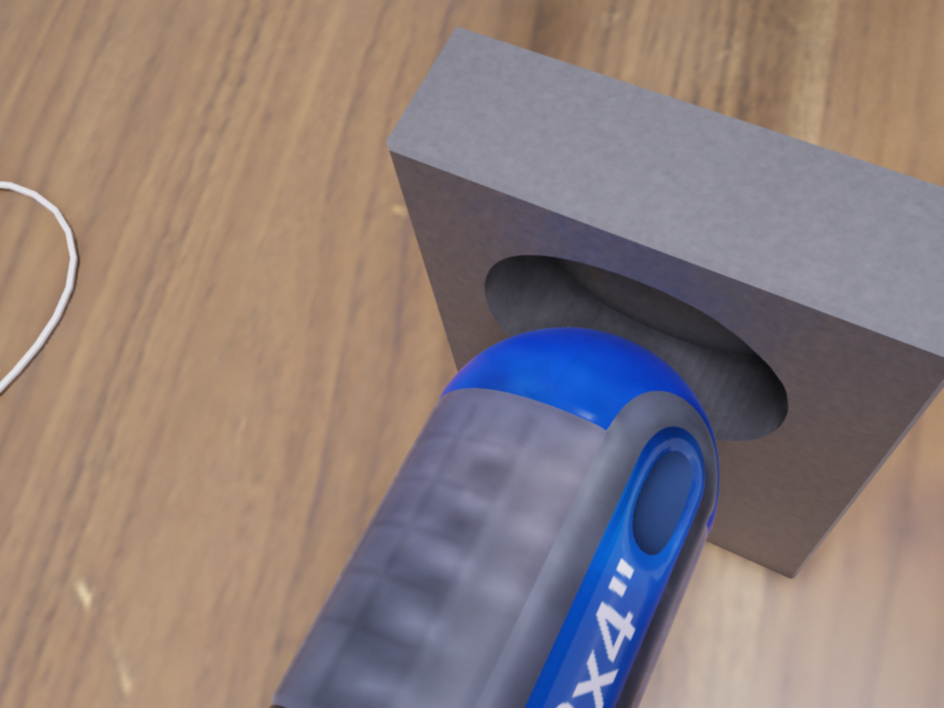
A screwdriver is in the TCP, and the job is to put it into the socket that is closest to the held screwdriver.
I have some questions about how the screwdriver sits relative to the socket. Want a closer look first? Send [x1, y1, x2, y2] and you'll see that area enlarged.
[360, 158, 910, 708]
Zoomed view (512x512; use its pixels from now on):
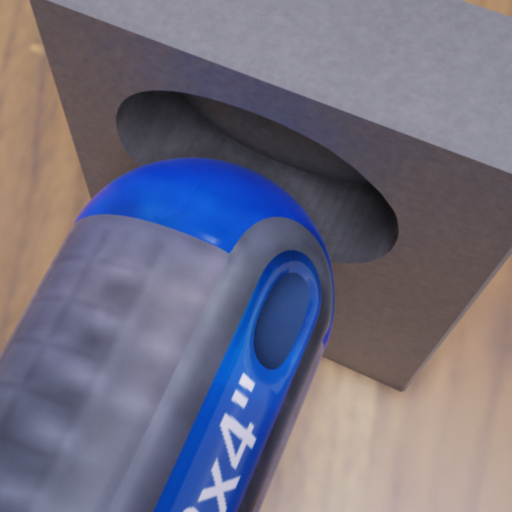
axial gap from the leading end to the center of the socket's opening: 0 mm
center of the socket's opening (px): (250, 183)
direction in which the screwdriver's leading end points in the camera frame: [0.45, -0.79, 0.42]

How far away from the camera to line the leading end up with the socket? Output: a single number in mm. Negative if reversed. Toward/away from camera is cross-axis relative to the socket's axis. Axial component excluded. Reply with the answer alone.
-2

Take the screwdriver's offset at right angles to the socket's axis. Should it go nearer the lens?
Yes
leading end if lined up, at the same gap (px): (249, 186)

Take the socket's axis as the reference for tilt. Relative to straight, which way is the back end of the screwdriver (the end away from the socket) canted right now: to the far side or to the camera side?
Camera side

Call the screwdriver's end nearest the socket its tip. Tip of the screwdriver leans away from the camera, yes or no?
Yes
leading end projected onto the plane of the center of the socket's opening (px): (245, 187)
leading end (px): (244, 190)
